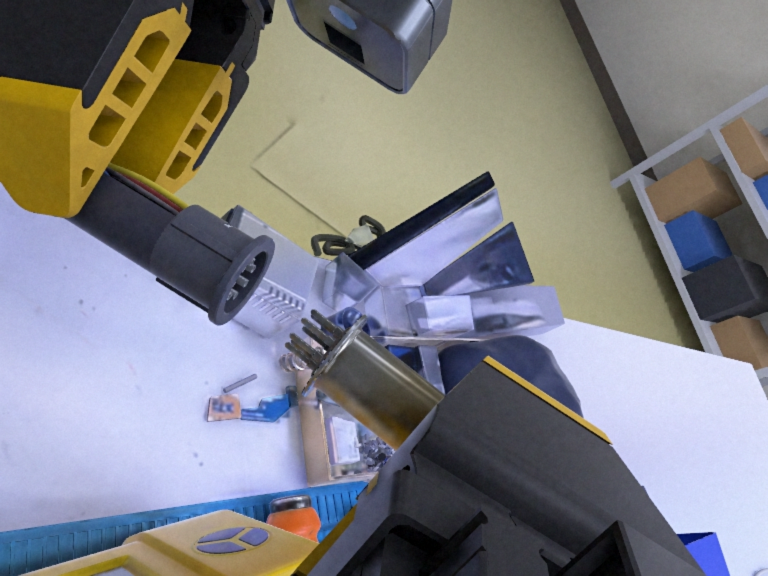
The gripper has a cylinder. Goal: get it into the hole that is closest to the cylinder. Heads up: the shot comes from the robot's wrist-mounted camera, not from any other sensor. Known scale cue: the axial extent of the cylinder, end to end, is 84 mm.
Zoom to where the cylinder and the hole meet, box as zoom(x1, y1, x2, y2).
zoom(140, 160, 430, 450)
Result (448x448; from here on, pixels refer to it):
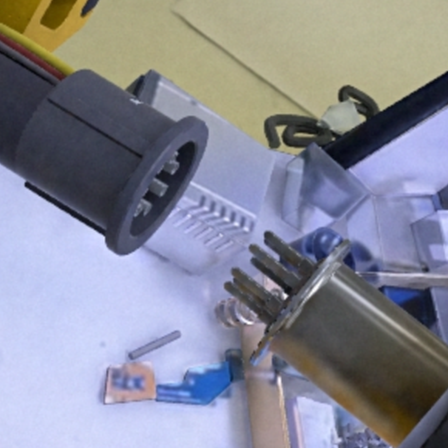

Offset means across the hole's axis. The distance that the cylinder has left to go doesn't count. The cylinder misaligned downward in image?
Yes

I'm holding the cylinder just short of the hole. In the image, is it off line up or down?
down

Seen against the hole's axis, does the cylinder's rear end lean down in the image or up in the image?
down

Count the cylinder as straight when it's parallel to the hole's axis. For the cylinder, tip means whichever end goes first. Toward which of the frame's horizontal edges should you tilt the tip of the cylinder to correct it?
Toward the bottom edge

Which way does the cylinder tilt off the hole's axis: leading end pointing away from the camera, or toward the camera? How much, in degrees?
1.2° away

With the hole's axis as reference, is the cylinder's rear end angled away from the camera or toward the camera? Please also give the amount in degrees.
1.2° toward
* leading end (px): [246, 257]
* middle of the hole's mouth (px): [164, 189]
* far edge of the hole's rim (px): [175, 196]
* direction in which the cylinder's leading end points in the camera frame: [-0.79, -0.61, 0.07]
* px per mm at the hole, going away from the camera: 1.3
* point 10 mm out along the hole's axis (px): [209, 217]
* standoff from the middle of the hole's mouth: 20.4 mm
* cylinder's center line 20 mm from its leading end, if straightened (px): [337, 314]
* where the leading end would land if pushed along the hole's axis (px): [154, 200]
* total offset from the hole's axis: 3.3 mm
